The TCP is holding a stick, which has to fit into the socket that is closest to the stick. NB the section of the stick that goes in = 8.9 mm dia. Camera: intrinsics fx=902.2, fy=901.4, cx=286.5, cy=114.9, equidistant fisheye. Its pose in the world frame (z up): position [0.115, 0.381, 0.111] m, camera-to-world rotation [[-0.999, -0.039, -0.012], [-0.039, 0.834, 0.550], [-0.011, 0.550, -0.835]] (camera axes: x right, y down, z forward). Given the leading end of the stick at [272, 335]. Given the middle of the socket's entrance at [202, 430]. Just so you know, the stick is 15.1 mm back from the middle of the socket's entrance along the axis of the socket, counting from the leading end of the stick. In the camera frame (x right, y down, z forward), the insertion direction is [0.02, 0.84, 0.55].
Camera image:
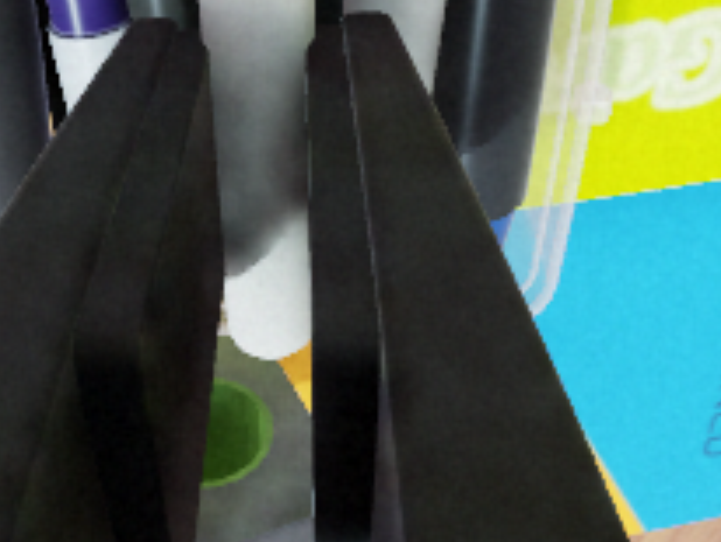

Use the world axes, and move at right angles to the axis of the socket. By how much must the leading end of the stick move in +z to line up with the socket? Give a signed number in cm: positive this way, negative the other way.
0.04
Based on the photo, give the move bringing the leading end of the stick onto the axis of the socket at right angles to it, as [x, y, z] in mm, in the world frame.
[8.0, 0.5, 0.4]
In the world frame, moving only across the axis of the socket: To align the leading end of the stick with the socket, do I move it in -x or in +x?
+x
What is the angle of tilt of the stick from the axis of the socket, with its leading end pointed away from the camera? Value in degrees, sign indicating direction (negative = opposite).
-7.4
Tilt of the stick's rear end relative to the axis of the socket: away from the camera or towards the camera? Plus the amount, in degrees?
away, 7.4°
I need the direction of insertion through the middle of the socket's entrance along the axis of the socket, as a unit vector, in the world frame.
[-0.06, 1.00, 0.00]
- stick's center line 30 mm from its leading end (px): [259, 43]
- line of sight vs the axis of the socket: 37.1°
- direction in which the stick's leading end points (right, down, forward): [0.03, 0.90, 0.44]
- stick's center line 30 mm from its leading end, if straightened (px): [261, 65]
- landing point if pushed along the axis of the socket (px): [276, 428]
